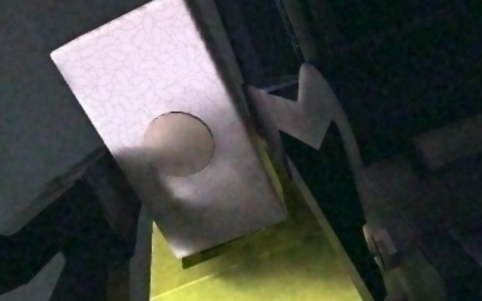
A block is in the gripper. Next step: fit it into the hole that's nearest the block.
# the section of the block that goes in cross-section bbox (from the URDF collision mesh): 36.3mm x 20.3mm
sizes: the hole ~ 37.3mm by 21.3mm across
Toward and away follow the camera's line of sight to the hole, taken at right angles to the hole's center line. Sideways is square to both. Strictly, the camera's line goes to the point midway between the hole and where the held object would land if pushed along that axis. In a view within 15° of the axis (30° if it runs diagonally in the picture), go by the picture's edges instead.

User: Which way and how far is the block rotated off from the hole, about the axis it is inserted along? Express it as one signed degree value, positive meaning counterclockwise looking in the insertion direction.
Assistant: -4°
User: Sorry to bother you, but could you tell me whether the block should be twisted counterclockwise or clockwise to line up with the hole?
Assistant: Counterclockwise
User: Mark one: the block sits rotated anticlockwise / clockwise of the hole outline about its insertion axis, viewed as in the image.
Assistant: clockwise
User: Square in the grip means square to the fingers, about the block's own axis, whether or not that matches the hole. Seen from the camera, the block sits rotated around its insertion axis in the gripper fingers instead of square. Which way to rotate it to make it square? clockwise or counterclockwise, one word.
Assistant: counterclockwise
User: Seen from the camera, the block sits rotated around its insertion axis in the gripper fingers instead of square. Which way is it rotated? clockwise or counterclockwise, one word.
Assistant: clockwise
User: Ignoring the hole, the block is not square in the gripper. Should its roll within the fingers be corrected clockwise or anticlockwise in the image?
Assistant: Anticlockwise
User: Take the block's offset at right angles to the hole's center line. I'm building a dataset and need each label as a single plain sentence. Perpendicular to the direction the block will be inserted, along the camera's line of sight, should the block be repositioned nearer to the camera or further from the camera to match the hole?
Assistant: It should be repositioned further from the camera.
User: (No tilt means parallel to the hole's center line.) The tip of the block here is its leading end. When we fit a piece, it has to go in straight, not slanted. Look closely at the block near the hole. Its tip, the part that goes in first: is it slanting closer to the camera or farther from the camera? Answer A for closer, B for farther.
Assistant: A
